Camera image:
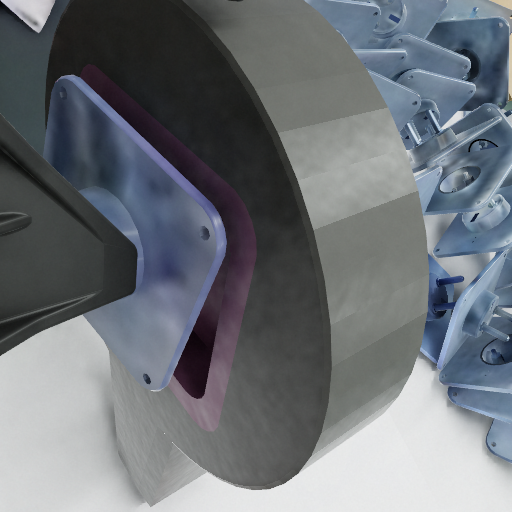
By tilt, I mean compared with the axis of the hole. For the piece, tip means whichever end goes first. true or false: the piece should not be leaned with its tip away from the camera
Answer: true
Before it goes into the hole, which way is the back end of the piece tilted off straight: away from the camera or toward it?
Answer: The back end is tilted 10° toward the camera.
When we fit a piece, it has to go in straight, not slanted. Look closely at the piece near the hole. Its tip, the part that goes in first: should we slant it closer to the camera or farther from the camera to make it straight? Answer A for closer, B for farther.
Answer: A
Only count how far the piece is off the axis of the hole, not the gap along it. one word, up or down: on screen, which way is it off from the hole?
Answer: up
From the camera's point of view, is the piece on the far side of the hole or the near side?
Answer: The near side
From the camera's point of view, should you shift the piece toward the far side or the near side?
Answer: The far side
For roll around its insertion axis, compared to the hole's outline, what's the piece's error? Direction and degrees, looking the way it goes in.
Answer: Clockwise 8°
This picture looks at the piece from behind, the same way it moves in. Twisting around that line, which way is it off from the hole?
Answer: Clockwise.
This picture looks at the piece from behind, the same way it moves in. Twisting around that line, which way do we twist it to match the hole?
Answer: Counterclockwise.
